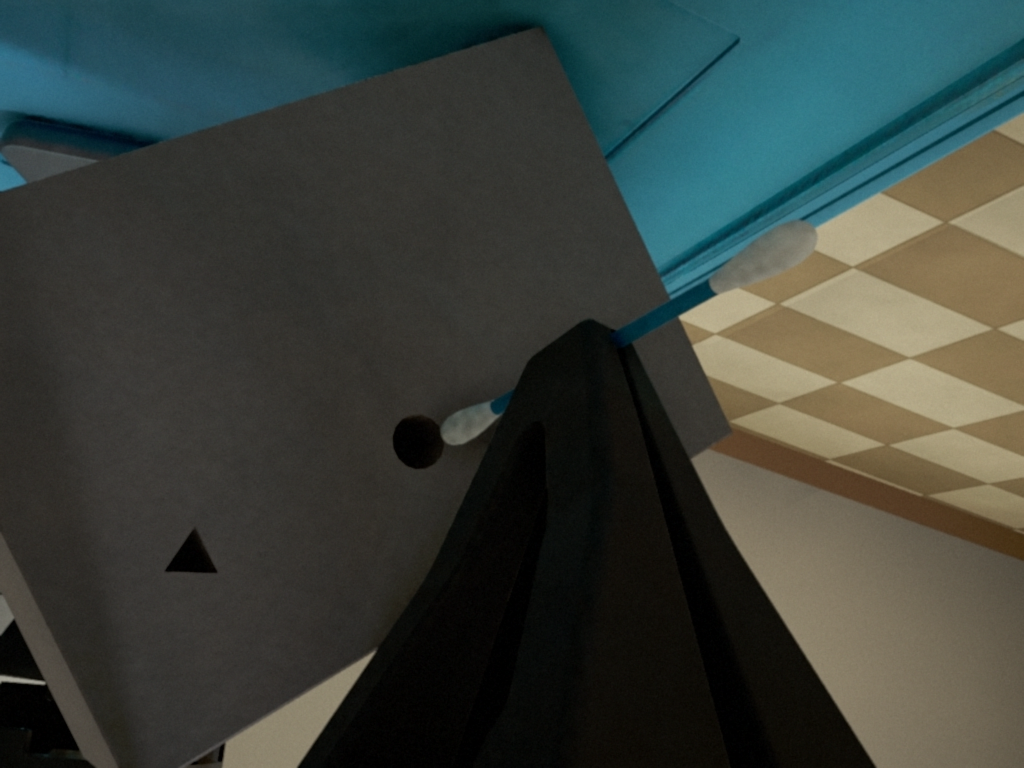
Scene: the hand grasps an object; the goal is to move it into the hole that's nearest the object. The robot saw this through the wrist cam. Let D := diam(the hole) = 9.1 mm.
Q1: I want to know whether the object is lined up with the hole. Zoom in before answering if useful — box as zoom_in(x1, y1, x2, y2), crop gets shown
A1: zoom_in(390, 340, 550, 500)
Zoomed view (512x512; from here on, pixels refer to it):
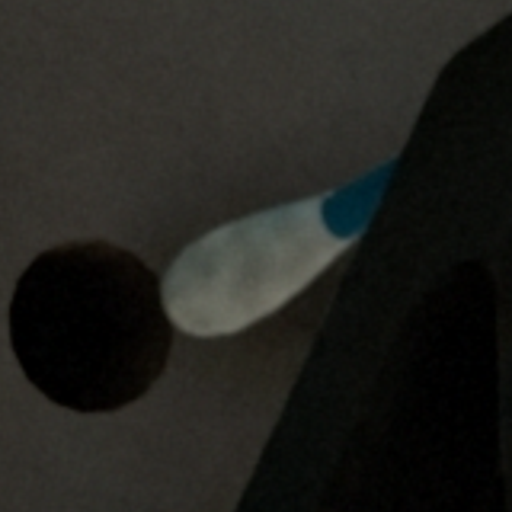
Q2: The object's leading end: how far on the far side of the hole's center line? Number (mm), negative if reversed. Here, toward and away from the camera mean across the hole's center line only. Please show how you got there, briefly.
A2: Leading end at [182, 304], hole at [91, 325]
Gap along the axis ≈ 10.5 mm
Pushed straight in, it lands at [99, 333]
Its miss has a component of 4.8 px away from the camera
Scale that way ≈ 17.74 px/mm
Offset = 4.8 / 17.74 = 0.3 mm
So: +0.3
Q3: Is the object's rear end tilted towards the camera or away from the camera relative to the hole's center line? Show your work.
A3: Leading end at [182, 304]
10 mm back along its center line: [290, 244]
If it were straight, that would be at [271, 274]
The difference has a component of 29.7 px away from the camera
At about 18.97 px/mm, that's 29.7 / 18.97 = 1.6 mm
Its rear end leans asin(1.6 / 10) = 9° that way, so its leading end points towards the camera
So: Away
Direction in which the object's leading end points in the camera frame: [-0.55, 0.32, 0.77]
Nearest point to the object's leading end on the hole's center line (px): [174, 296]
